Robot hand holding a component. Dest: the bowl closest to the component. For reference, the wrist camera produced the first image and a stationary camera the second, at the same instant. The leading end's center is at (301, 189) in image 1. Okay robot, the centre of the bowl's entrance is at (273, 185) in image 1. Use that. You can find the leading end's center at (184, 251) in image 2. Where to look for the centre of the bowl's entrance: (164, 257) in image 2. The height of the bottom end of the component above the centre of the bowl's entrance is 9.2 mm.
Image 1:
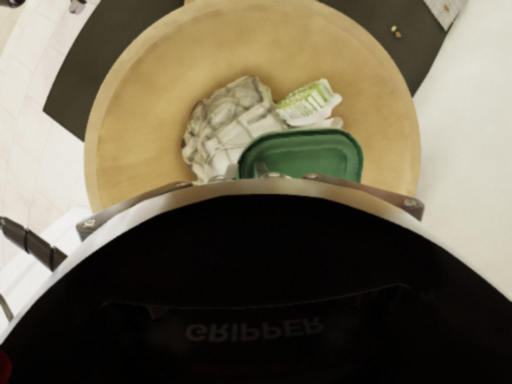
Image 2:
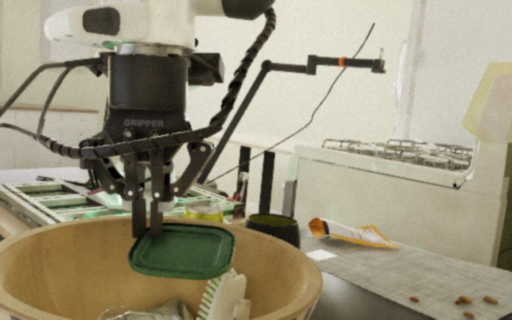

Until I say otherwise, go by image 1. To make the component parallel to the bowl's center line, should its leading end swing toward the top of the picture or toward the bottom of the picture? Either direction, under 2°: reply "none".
Down
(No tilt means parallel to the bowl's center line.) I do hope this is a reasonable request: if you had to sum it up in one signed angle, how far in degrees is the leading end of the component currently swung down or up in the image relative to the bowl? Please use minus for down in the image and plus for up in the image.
+10.8°
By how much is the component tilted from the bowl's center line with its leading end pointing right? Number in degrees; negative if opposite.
0.0
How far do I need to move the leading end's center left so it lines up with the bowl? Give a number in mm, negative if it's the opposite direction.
20
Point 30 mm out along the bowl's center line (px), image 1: (282, 199)
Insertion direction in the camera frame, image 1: [-0.12, -0.35, 0.93]
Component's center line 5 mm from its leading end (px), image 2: (184, 247)
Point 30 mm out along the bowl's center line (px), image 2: (166, 227)
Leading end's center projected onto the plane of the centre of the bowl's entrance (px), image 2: (183, 260)
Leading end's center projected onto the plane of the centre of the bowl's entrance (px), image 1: (297, 185)
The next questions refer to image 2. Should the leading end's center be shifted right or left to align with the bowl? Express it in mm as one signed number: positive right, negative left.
-19
